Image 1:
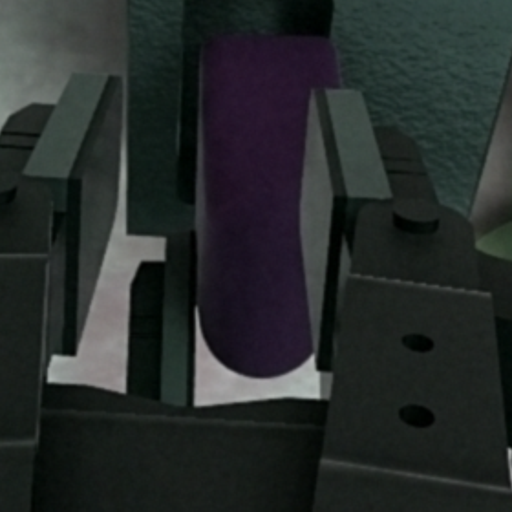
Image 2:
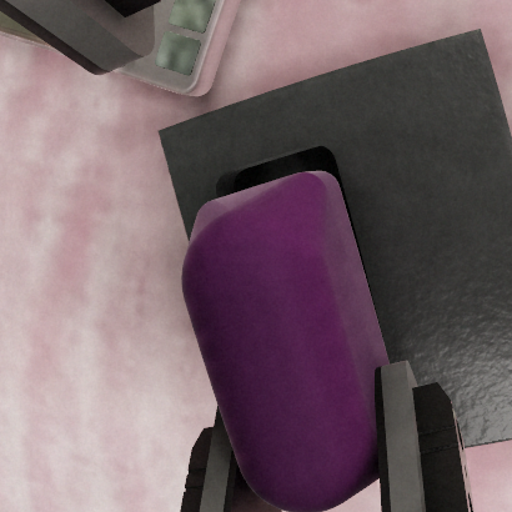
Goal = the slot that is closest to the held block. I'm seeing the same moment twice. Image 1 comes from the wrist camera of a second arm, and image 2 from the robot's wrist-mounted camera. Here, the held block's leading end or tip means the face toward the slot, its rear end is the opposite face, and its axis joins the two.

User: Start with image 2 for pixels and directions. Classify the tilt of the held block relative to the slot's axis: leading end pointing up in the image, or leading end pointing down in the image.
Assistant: Down
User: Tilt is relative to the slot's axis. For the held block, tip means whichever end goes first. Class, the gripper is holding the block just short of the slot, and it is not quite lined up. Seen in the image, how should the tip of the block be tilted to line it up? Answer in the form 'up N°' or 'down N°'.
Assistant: up 2°
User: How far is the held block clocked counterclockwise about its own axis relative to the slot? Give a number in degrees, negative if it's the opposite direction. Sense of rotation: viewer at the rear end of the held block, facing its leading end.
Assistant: 1
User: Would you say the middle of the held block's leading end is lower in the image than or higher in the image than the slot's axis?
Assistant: Lower
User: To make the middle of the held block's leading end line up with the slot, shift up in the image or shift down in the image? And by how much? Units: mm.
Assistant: 3.7 mm up
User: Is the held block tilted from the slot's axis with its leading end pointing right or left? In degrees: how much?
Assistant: 3° left
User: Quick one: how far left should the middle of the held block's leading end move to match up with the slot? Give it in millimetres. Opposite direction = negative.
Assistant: 4.4
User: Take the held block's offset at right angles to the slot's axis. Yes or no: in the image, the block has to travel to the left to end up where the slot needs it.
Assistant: Yes
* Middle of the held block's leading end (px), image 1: (261, 148)
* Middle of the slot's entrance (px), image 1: (249, 105)
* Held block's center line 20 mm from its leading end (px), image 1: (265, 219)
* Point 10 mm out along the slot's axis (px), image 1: (247, 137)
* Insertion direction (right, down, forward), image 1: [0.02, -0.61, 0.80]
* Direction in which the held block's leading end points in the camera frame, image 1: [-0.04, -0.60, 0.80]
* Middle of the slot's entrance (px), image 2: (306, 294)
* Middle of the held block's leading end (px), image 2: (315, 320)
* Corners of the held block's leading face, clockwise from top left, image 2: (219, 200), (334, 165), (409, 435), (298, 455)
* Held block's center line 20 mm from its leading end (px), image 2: (294, 347)
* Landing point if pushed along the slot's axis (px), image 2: (324, 311)
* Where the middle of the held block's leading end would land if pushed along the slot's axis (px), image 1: (262, 121)
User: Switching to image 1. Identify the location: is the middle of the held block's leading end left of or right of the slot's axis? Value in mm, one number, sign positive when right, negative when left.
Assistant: 3.0
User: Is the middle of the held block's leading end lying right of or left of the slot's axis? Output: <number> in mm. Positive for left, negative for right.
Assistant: -3.0
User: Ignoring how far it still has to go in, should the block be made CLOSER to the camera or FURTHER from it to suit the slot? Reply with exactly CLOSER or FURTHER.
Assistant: CLOSER
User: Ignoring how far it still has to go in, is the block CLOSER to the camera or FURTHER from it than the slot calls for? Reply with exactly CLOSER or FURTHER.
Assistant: FURTHER
